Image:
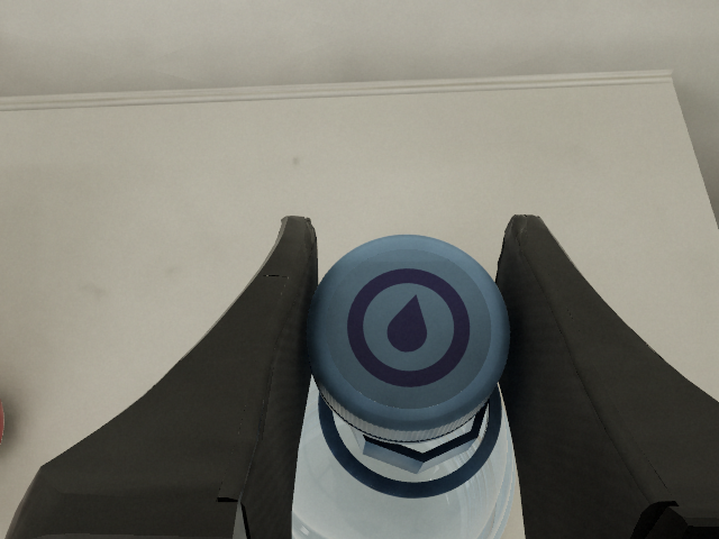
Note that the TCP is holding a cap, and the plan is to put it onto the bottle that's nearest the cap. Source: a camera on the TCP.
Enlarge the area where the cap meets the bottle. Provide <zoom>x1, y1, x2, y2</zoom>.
<zoom>220, 200, 540, 520</zoom>
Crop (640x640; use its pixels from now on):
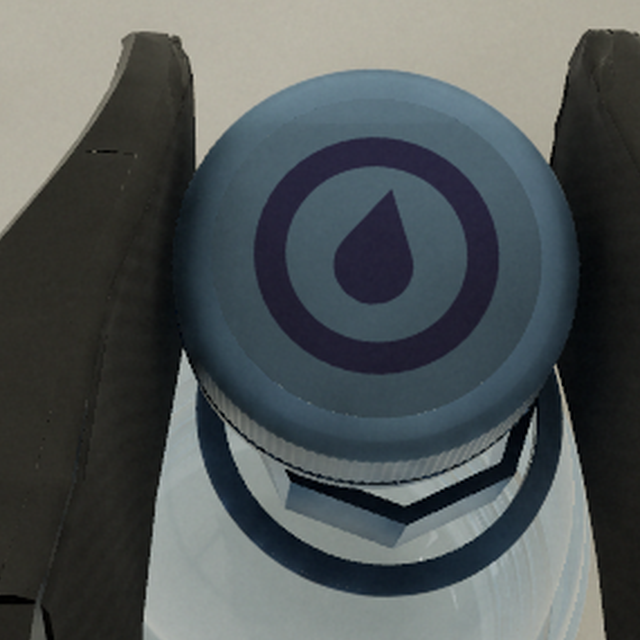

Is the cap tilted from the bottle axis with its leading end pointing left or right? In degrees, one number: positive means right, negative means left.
1

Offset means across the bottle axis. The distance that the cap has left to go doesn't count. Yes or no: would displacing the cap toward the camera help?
Yes

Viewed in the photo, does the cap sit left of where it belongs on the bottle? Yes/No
Yes

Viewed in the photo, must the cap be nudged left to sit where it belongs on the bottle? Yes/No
No

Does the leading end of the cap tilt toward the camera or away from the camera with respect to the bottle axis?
away

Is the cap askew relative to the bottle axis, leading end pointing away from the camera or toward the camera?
away
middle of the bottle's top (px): [394, 368]
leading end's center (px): [368, 295]
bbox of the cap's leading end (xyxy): [177, 116, 559, 489]
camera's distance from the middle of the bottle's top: 13.1 cm
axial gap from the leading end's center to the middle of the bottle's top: 3 mm
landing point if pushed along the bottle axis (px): [365, 308]
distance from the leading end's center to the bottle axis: 6 mm
